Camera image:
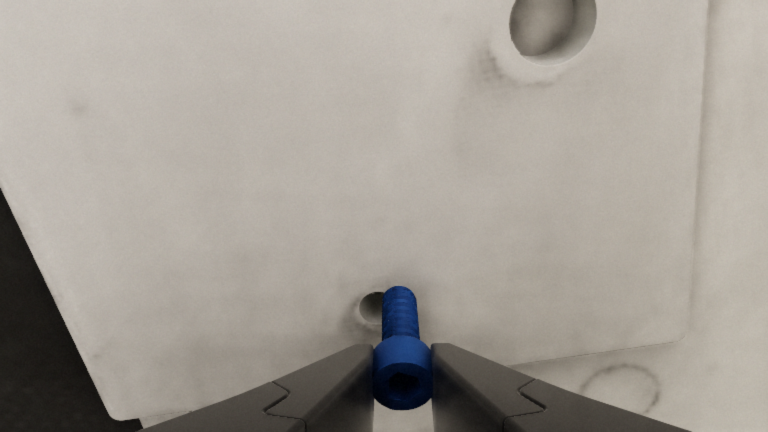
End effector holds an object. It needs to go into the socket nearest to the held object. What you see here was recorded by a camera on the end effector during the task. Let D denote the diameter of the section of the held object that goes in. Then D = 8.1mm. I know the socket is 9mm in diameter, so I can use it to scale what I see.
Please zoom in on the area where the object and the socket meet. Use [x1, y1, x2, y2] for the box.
[340, 240, 490, 390]
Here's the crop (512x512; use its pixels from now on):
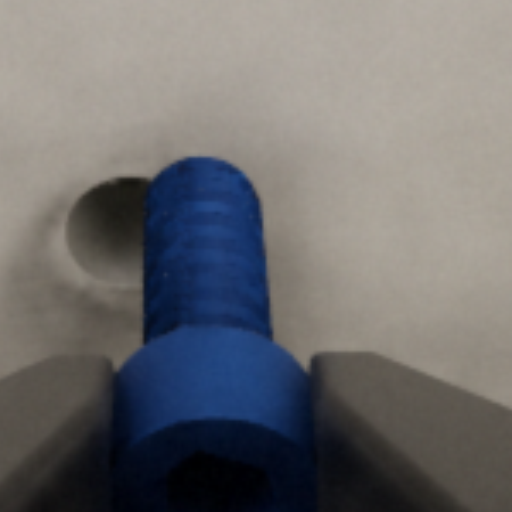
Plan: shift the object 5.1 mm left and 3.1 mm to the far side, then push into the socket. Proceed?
No. Tilt the object's back end 4.0 deg to the near side, pivoting on its leading end. Then make that move, and guide it straight in.
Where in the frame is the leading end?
(201, 205)
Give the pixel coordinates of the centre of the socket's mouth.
(130, 234)
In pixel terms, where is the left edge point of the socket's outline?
(66, 236)
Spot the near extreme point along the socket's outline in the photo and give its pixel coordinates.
(128, 179)
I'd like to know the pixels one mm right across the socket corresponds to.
14.1
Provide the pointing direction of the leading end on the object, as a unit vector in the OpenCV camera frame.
[0.00, -0.46, 0.89]
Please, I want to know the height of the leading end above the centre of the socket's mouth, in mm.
1.5 mm
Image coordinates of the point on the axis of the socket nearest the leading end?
(130, 246)
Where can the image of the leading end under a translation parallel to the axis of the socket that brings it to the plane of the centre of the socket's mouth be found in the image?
(201, 193)
